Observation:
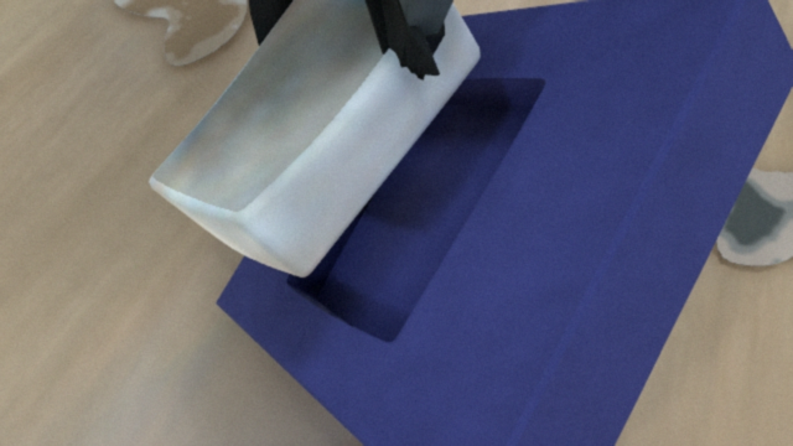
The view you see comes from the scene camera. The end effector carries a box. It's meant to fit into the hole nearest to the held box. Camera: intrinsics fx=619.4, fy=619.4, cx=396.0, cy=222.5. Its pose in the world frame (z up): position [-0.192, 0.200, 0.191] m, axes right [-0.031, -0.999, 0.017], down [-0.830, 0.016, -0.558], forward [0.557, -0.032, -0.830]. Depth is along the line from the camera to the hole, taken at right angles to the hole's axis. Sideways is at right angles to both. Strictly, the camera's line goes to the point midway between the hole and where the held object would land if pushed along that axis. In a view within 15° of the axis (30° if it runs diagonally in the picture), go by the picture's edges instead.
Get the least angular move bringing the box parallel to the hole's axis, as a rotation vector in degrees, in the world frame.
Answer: [-6, -4, 5]
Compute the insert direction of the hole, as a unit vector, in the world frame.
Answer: [-0.10, -0.68, -0.72]
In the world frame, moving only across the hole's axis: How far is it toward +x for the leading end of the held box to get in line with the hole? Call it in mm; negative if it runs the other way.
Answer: -4.9
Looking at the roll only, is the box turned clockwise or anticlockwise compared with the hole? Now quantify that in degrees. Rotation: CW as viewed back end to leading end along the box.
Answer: Anticlockwise, 1 degree
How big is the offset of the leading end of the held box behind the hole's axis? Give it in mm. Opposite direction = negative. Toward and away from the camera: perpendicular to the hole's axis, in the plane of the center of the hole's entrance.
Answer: 7.4
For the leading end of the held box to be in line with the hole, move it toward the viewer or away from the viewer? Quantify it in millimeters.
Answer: Toward, 7.4 mm
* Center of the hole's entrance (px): (399, 193)
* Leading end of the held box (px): (338, 154)
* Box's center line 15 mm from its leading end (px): (295, 109)
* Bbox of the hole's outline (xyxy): [282, 77, 549, 358]
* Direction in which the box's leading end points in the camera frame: [0.58, 0.60, 0.55]
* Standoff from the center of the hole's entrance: 15.1 mm
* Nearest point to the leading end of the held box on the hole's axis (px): (353, 159)
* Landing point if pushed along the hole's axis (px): (383, 187)
